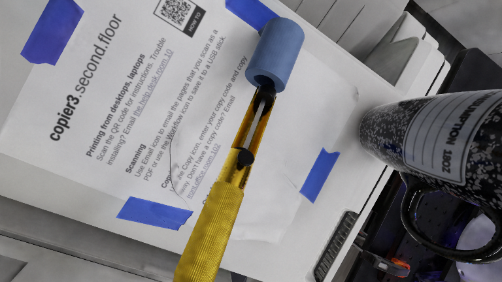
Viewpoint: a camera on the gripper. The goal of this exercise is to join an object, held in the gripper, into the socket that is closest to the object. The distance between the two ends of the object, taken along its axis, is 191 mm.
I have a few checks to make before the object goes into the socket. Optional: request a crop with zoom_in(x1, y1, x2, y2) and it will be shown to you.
zoom_in(200, 40, 320, 160)
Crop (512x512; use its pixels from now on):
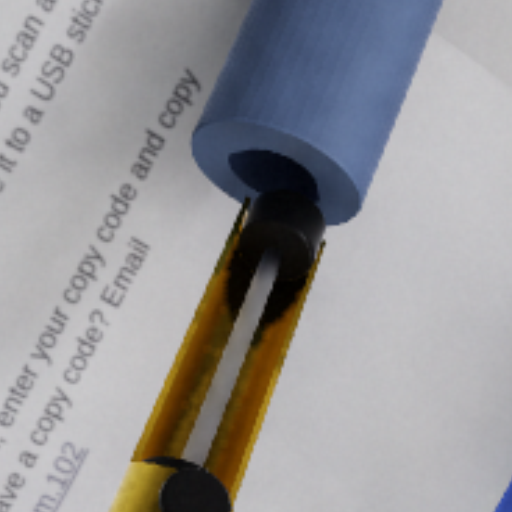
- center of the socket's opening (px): [274, 177]
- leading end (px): [286, 218]
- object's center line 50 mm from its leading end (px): [212, 407]
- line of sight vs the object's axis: 42°
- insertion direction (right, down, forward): [0.37, -0.90, 0.22]
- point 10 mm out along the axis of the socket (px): [256, 221]
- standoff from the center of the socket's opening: 4.9 mm
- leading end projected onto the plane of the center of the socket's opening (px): [295, 197]
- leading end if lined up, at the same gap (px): [265, 199]
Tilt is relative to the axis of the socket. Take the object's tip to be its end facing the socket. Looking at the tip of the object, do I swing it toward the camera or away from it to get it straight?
Toward
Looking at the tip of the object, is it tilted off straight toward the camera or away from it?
Away
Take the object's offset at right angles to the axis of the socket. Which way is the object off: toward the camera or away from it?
Away from the camera, 4.4 mm.
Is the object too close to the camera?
No.
